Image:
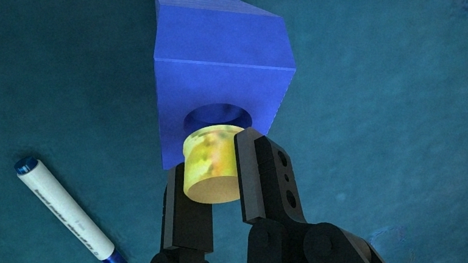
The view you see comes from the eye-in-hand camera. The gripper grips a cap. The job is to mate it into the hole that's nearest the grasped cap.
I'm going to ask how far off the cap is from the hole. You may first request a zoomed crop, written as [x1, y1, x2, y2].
[140, 10, 330, 200]
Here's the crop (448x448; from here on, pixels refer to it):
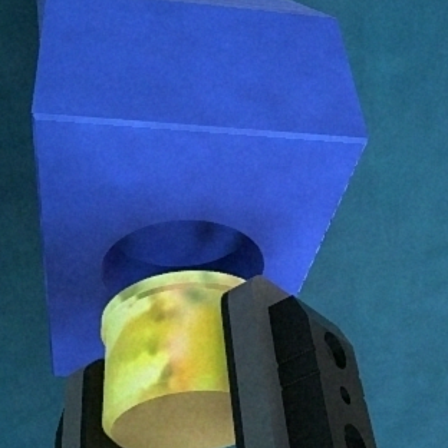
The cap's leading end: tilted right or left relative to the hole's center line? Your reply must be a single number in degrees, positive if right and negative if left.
-1
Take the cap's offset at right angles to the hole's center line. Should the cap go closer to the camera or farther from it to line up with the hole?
Farther
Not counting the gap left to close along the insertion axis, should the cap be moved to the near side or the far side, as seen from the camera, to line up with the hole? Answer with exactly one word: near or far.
far
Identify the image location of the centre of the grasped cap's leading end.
(186, 318)
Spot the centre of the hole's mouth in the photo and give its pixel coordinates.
(182, 272)
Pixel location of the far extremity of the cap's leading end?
(188, 358)
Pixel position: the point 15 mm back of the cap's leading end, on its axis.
(190, 386)
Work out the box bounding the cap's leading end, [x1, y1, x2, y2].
[102, 269, 269, 358]
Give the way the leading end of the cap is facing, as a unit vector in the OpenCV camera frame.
[-0.08, -0.82, 0.56]
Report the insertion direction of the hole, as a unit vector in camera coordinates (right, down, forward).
[-0.07, -0.82, 0.56]
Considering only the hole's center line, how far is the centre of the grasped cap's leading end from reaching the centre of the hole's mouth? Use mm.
13.8 mm
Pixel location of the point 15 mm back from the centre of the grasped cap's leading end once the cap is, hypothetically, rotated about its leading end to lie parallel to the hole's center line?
(189, 386)
